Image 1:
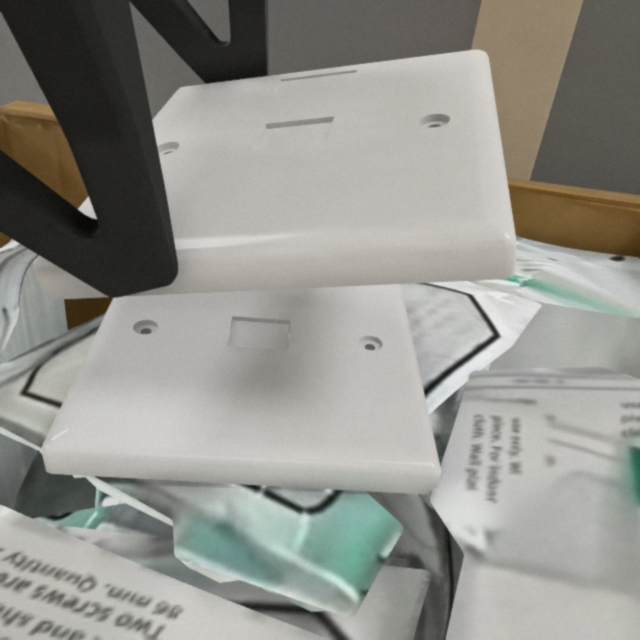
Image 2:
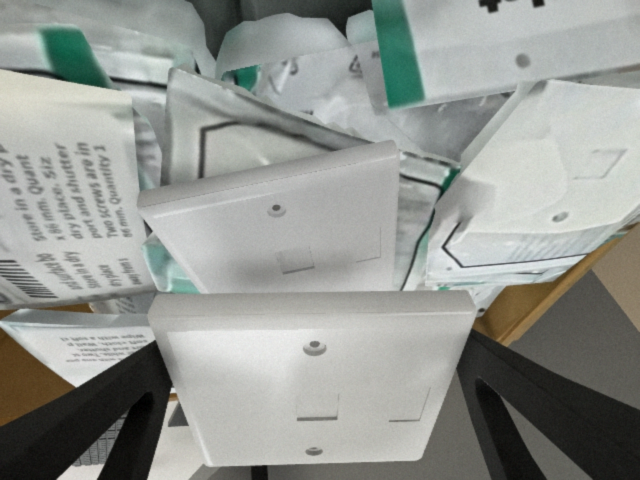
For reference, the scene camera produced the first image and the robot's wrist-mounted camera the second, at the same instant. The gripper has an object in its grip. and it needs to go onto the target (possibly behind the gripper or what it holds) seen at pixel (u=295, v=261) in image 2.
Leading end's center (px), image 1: (300, 171)
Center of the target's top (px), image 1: (259, 331)
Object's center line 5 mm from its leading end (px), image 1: (296, 151)
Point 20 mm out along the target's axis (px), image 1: (261, 269)
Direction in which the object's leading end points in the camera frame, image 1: [0.17, 0.75, 0.64]
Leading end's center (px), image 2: (313, 383)
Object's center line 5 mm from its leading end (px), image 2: (314, 396)
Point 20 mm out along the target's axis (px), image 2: (301, 303)
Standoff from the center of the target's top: 47.4 mm
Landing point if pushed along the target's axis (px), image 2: (296, 272)
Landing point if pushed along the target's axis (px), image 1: (288, 335)
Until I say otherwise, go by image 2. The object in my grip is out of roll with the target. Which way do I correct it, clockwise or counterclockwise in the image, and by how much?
Counterclockwise, by 10°.
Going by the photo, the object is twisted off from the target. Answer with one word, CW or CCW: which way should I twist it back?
CCW
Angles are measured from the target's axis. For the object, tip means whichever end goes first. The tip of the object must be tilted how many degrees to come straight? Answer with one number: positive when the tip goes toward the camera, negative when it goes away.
+15°
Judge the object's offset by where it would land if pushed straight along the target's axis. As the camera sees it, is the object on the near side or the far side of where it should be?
the far side
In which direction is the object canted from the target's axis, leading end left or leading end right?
Right
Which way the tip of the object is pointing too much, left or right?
It points too much to the right.
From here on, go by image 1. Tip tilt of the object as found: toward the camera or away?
As found, the tip is tilted 5° away from the camera.
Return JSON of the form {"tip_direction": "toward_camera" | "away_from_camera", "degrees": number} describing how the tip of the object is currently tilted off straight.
{"tip_direction": "away_from_camera", "degrees": 5}
